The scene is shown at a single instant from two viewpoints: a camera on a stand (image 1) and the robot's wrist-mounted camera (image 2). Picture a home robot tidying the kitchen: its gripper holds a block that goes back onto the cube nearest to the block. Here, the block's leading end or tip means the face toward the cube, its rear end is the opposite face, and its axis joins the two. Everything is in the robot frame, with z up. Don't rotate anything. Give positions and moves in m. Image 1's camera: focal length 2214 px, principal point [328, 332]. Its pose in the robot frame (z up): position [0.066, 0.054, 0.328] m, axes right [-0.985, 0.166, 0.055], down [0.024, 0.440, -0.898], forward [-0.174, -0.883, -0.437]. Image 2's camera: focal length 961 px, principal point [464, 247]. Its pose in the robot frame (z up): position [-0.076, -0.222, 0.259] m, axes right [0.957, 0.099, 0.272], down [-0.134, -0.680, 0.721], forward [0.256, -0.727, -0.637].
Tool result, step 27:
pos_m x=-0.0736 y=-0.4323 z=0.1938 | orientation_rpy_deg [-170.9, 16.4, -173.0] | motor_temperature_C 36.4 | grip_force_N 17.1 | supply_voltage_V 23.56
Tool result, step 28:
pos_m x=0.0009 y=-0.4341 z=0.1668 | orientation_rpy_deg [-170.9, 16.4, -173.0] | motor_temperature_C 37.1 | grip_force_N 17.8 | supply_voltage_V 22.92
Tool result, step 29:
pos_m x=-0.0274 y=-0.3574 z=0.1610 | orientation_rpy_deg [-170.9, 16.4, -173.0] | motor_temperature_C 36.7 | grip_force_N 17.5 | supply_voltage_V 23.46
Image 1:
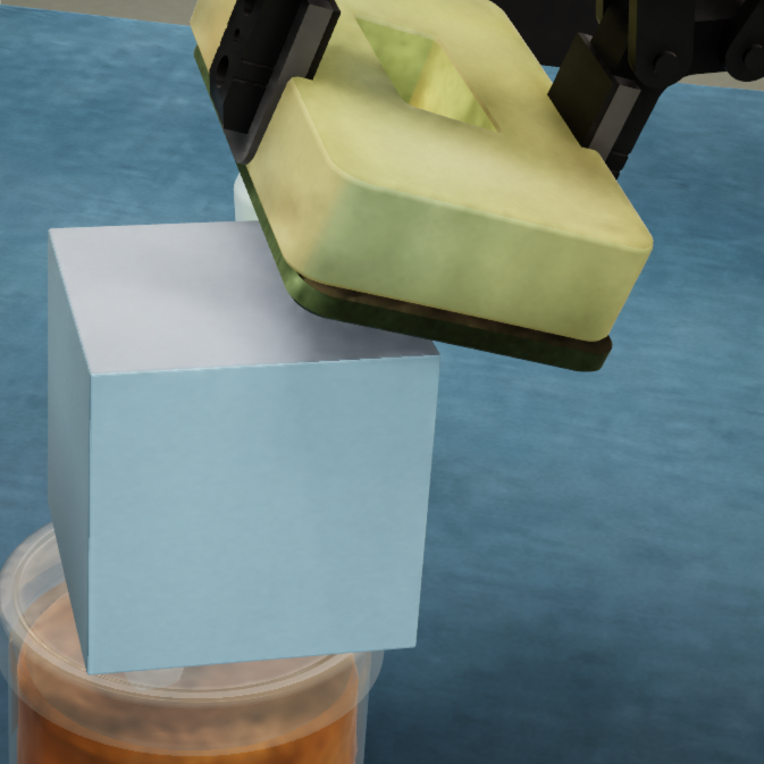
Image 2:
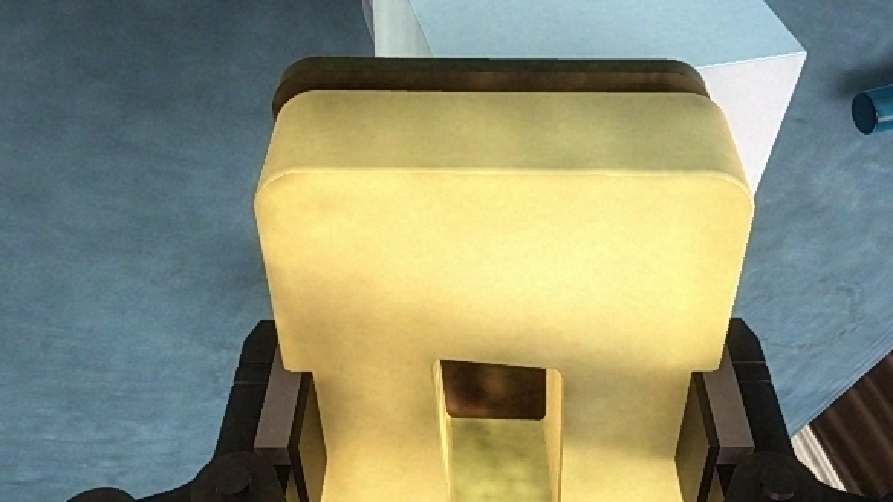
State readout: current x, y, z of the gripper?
x=-0.0274 y=-0.3574 z=0.1610

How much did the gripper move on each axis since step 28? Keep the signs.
x=-0.0283 y=0.0767 z=-0.0058
